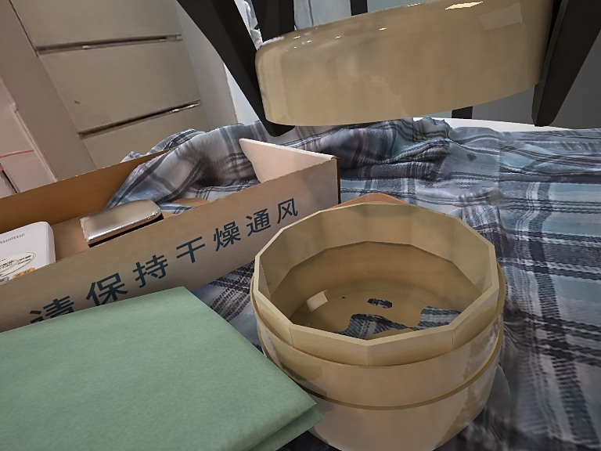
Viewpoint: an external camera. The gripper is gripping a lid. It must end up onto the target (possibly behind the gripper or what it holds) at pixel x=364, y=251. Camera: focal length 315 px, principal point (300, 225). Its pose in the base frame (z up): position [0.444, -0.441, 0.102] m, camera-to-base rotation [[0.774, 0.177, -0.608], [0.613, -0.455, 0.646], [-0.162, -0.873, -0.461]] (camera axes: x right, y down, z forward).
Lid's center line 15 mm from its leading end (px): (385, 36)
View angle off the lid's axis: 82 deg
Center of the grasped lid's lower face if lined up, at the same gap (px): (353, 112)
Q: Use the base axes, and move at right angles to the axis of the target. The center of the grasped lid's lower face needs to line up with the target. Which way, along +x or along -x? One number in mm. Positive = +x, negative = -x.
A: 4
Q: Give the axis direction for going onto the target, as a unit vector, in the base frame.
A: [0.00, 0.00, -1.00]
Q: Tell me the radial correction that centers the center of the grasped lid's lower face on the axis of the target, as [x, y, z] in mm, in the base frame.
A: [4.0, -27.0, 0.0]
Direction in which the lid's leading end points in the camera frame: [0.17, 0.87, 0.47]
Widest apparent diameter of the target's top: 247 px
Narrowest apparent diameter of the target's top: 141 px
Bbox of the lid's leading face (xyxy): [266, 69, 541, 125]
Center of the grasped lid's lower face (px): (387, 93)
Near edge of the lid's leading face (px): (396, 119)
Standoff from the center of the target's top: 40 mm
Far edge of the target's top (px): (366, 202)
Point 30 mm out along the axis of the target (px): (356, 152)
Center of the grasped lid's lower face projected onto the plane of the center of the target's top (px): (391, 210)
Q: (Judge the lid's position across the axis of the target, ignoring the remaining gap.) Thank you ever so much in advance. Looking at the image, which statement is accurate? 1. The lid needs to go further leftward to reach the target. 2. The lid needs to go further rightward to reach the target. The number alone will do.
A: 1
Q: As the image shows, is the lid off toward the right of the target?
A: Yes
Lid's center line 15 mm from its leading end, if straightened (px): (385, 36)
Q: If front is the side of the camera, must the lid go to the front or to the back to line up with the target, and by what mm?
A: To the front, 26 mm.
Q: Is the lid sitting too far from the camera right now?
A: Yes
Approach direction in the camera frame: [0.16, 0.87, 0.46]
